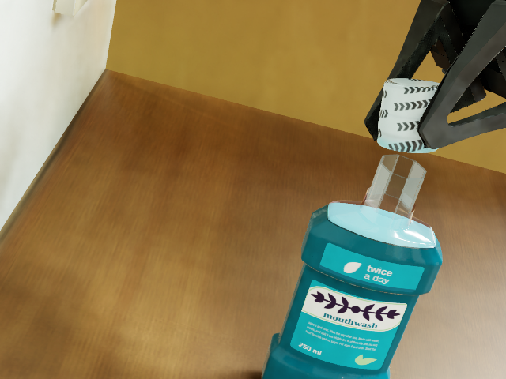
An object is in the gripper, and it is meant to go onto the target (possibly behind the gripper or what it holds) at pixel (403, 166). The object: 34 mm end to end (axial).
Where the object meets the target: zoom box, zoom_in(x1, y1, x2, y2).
zoom_in(330, 70, 470, 210)
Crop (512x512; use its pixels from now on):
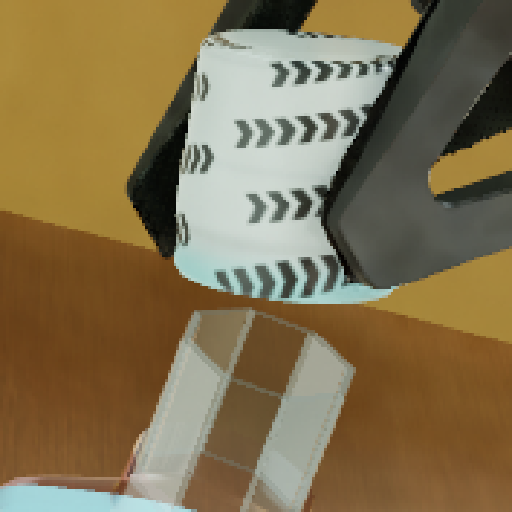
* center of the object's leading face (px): (285,278)
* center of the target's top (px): (269,353)
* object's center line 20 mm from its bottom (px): (300,141)
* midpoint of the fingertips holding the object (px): (247,245)
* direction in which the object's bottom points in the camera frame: [-0.06, 0.96, 0.27]
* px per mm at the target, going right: 7.0
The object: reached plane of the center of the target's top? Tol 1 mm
no
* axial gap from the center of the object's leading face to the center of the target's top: 10.5 mm
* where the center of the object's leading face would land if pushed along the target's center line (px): (262,340)
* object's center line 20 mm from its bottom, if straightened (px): (330,157)
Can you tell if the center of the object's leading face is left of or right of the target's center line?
left
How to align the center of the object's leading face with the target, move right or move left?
right
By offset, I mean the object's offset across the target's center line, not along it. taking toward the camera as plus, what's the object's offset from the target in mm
-3.5 mm
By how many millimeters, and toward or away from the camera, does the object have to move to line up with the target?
3.5 mm toward the camera.
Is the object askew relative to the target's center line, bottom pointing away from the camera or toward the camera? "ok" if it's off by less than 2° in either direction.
toward
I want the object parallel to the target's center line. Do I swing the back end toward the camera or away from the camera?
toward
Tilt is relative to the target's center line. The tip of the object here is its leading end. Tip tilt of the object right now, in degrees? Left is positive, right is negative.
-14°
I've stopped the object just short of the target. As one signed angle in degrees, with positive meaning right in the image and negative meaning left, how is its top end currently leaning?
-14°
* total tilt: 18°
